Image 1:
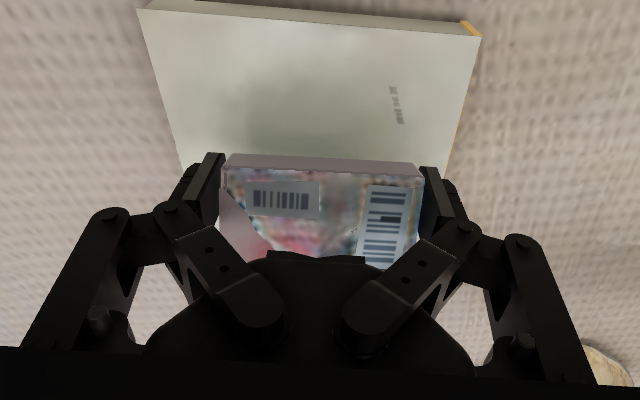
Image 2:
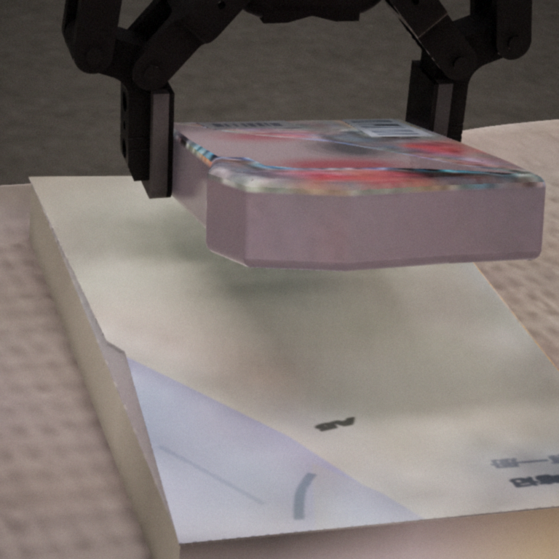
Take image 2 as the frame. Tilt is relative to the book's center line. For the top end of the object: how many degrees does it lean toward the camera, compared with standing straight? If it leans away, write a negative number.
-15.6°
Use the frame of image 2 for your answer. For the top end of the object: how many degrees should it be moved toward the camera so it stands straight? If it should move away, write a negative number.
+15.6°
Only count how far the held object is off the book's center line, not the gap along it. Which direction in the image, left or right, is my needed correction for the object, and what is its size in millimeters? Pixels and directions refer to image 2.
Left, 3 mm
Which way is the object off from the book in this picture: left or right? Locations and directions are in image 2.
right
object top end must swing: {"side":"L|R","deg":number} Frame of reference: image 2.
{"side":"R","deg":6.1}
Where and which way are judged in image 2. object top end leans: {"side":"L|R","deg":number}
{"side":"L","deg":6.1}
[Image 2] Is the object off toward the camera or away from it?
toward
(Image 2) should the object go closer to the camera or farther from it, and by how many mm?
farther from the camera, 8 mm
